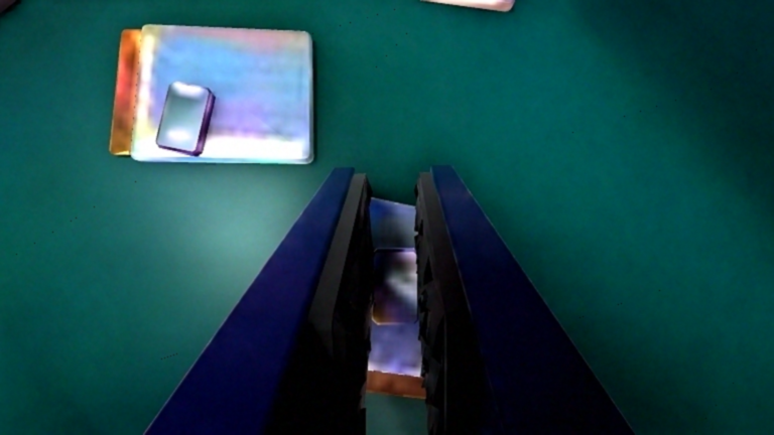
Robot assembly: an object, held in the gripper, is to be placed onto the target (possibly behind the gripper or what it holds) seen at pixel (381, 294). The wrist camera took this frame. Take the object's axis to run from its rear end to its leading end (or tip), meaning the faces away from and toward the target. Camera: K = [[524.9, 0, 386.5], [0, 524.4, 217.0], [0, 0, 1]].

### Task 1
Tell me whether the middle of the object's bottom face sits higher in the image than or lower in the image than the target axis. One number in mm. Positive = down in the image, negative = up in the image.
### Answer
-2.2

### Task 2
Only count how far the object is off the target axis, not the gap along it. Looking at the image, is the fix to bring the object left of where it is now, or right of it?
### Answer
The fix is to bring it left.

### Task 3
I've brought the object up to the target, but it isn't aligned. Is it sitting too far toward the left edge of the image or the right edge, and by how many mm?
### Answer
The right edge, 2.3 mm

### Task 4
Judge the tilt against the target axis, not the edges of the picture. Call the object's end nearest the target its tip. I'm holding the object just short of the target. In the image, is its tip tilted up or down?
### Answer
Up

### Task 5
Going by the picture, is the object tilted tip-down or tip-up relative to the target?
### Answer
tip-up

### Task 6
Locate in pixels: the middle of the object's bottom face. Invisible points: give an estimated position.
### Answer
(395, 284)

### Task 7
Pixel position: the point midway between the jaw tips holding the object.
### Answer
(394, 241)

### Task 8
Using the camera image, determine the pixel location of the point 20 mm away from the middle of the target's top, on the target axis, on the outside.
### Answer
(385, 301)

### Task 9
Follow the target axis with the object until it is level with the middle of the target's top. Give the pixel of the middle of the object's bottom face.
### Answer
(393, 283)
